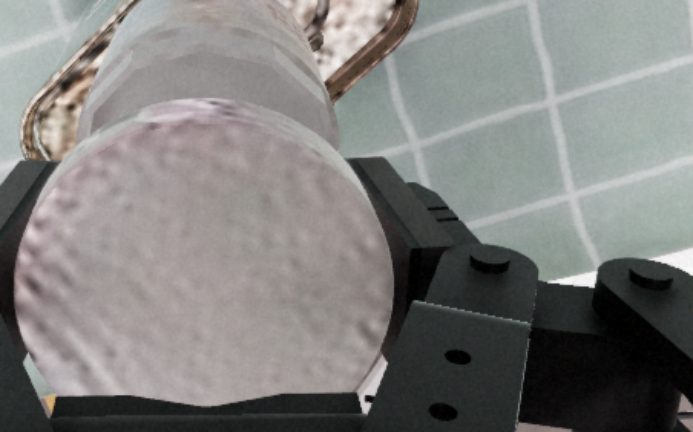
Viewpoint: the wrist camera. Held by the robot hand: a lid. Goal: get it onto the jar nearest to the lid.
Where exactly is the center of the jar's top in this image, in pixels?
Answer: [206, 170]
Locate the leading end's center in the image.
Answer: [203, 265]
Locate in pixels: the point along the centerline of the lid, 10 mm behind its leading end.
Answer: [204, 299]
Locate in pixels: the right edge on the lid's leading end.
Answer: [379, 269]
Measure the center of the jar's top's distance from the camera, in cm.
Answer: 16.1 cm
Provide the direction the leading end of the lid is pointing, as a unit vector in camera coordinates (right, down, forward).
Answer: [-0.01, -0.34, 0.94]
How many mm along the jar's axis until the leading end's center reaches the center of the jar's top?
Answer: 27 mm
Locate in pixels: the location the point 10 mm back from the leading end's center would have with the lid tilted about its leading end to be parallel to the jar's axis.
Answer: [202, 304]
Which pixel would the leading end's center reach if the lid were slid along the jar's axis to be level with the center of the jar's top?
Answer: [206, 181]
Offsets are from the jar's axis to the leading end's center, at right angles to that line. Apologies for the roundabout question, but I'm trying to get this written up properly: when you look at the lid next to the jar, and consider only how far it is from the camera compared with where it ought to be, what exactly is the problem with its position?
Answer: It's too far from the camera
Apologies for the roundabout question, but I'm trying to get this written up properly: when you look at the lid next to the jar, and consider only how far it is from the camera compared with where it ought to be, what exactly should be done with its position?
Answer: Move it closer to the camera
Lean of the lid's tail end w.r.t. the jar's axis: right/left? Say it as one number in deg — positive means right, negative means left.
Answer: 1
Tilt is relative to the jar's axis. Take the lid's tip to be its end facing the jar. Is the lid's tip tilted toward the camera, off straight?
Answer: No.
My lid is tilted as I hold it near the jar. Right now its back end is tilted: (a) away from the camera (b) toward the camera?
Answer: b
